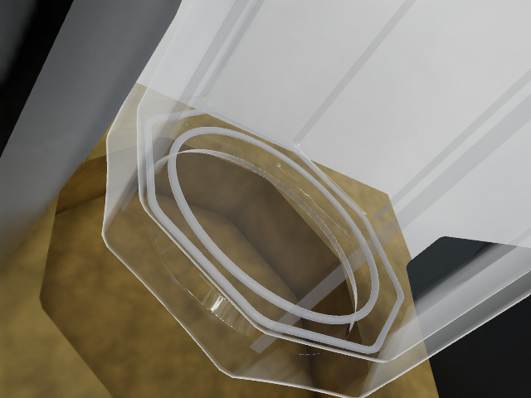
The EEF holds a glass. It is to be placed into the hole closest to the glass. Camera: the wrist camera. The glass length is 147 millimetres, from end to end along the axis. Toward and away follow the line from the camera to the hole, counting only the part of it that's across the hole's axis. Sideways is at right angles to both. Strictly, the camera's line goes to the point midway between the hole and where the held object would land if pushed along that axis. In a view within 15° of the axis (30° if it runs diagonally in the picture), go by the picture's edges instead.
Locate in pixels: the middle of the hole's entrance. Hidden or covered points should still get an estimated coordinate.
(227, 276)
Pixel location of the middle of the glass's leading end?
(257, 241)
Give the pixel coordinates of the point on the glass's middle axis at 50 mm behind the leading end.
(438, 39)
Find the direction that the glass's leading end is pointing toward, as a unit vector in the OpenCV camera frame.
[-0.58, 0.67, 0.46]
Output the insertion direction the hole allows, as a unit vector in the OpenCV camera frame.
[-0.57, 0.59, 0.57]
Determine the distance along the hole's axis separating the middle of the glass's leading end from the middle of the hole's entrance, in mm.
7.4 mm
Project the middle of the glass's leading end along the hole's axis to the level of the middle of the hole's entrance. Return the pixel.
(237, 260)
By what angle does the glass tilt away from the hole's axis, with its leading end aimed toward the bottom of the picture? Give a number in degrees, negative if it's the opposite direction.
+3.2
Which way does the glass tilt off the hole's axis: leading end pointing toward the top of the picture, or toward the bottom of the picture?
Down
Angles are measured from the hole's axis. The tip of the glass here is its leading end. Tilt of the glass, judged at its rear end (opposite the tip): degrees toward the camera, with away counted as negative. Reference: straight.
-7.1°
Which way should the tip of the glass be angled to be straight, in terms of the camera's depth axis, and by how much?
Away from the camera, 7.1°
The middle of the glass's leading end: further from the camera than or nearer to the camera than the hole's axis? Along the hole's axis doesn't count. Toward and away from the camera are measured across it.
Further
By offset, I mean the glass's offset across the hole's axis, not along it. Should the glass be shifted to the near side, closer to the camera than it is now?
Yes
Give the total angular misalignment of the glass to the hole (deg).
7.7 deg
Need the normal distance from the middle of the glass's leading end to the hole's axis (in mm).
5.7 mm
